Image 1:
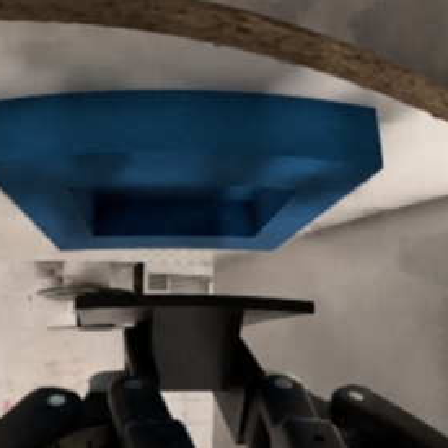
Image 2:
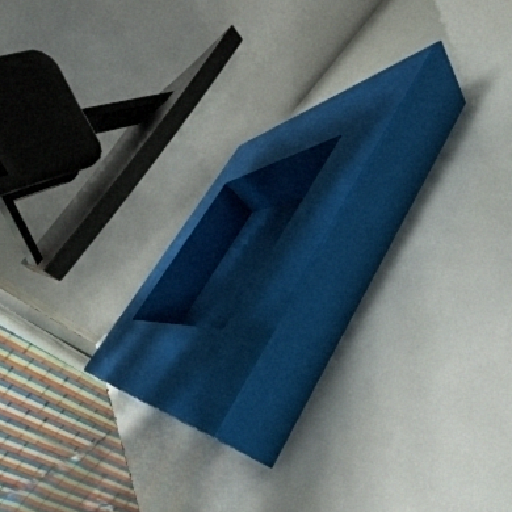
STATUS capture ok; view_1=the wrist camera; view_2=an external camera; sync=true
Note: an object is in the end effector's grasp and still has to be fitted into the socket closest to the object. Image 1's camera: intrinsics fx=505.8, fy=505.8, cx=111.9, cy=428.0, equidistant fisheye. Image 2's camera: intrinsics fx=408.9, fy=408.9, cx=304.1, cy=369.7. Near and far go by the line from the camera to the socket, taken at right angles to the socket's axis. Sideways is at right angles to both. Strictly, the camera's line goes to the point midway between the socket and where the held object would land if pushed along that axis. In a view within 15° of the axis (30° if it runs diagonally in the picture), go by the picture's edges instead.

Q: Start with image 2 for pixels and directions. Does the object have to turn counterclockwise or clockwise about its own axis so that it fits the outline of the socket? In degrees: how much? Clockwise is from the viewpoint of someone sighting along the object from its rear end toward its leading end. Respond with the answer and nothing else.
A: 6° counterclockwise
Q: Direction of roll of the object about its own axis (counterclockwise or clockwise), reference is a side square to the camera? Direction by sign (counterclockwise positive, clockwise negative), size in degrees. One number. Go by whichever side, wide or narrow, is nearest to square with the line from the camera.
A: +16
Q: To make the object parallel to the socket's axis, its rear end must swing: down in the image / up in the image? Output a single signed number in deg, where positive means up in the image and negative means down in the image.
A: +1
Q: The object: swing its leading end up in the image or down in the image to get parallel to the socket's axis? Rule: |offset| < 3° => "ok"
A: ok
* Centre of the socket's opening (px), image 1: (178, 214)
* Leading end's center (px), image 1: (179, 305)
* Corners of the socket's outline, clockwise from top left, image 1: (67, 187), (299, 190), (253, 237), (93, 237)
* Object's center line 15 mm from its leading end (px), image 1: (179, 350)
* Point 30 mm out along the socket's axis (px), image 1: (180, 298)
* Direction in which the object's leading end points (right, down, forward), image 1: [-0.01, -0.99, -0.14]
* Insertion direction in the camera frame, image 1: [-0.01, -0.99, -0.16]
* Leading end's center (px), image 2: (122, 178)
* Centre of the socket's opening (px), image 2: (224, 237)
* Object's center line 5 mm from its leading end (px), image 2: (105, 163)
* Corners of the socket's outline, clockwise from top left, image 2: (225, 182), (342, 134), (223, 329), (131, 319)
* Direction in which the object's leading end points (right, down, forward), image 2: [0.61, 0.49, 0.62]
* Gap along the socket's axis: 3.32 cm
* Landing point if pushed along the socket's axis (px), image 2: (212, 259)
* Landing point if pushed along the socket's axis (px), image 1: (177, 207)
